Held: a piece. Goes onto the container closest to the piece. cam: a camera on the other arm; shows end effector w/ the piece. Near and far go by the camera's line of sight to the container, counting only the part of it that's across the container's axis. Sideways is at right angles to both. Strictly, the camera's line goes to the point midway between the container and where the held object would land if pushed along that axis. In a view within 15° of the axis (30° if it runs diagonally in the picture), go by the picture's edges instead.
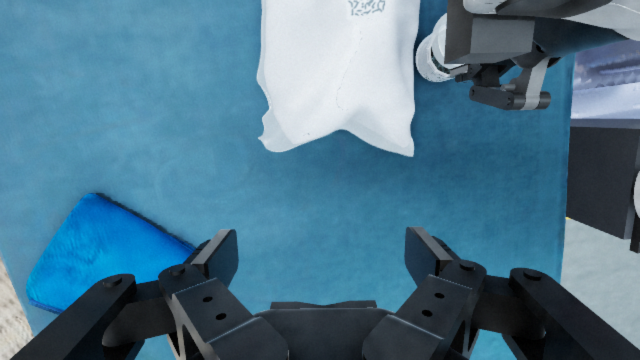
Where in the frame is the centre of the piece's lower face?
(457, 40)
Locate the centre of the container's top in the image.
(453, 50)
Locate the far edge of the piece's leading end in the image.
(482, 27)
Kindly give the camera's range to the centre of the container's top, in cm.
33.4 cm
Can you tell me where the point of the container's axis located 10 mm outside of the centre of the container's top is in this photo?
(458, 48)
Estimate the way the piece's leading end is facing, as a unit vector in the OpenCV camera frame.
[-0.13, -0.21, 0.97]
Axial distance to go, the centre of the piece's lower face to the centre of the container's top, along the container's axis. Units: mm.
3 mm
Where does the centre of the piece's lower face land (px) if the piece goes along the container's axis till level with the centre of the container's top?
(456, 41)
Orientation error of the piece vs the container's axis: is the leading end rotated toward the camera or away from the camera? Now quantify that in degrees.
toward, 6.0°
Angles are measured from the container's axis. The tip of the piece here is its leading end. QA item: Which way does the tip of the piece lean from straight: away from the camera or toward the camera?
The tip leans 6.0° toward the camera.
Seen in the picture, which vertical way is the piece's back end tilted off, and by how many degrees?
Down, 3.1°
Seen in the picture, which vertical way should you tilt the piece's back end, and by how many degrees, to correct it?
Up, 3.1°
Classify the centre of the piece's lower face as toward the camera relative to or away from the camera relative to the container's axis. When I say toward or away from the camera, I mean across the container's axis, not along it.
away
